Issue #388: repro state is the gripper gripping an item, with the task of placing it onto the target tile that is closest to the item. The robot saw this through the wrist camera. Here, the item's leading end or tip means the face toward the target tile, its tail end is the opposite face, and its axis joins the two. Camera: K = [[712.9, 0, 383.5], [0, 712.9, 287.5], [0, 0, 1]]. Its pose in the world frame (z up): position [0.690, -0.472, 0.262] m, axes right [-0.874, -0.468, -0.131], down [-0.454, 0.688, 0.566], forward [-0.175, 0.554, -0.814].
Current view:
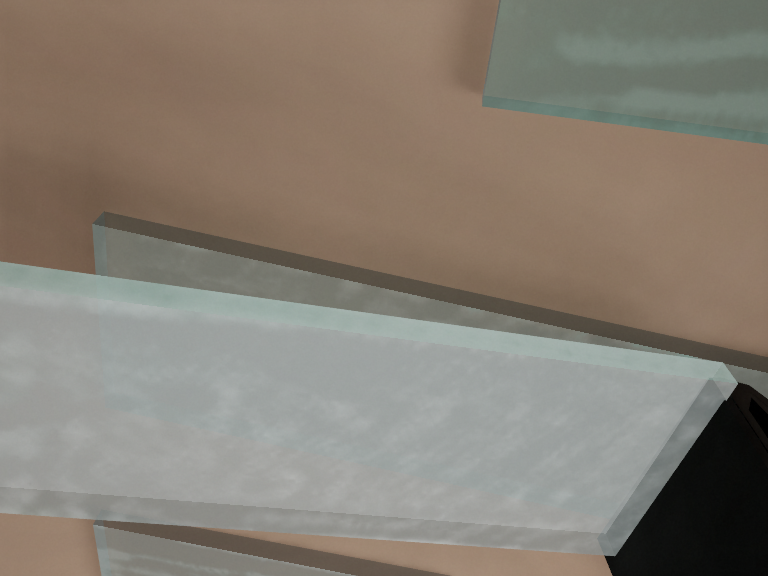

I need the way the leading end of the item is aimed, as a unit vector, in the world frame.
[0.21, 0.10, -0.97]
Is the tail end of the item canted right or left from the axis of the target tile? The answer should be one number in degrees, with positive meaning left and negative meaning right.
-13.1
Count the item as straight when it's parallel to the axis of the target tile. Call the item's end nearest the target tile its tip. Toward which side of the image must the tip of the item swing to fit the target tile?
Right
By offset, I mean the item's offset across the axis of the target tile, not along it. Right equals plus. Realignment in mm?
16.5 mm
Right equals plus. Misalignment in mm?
-16.5 mm
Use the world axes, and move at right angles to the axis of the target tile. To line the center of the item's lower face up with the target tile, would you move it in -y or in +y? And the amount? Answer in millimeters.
+y, 0.1 mm
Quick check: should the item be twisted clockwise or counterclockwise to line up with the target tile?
counterclockwise
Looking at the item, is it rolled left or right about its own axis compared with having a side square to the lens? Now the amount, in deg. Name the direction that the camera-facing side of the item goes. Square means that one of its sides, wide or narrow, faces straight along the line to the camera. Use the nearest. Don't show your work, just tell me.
right, 10.2 degrees
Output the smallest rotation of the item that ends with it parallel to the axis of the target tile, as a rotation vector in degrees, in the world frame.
[-6, 12, 0]
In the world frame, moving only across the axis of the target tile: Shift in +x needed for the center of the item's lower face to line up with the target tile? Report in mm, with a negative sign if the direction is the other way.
-17.7
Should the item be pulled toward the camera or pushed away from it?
pushed
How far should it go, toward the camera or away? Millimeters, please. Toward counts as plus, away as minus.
-6.5 mm
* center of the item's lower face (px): [300, 416]
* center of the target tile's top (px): [462, 405]
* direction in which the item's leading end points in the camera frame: [-0.10, -0.58, 0.81]
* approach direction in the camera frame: [0.13, -0.57, 0.81]
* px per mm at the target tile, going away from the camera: 6.4
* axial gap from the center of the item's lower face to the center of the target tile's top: 12.4 mm
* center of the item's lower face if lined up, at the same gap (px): [457, 491]
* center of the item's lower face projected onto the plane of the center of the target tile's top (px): [325, 336]
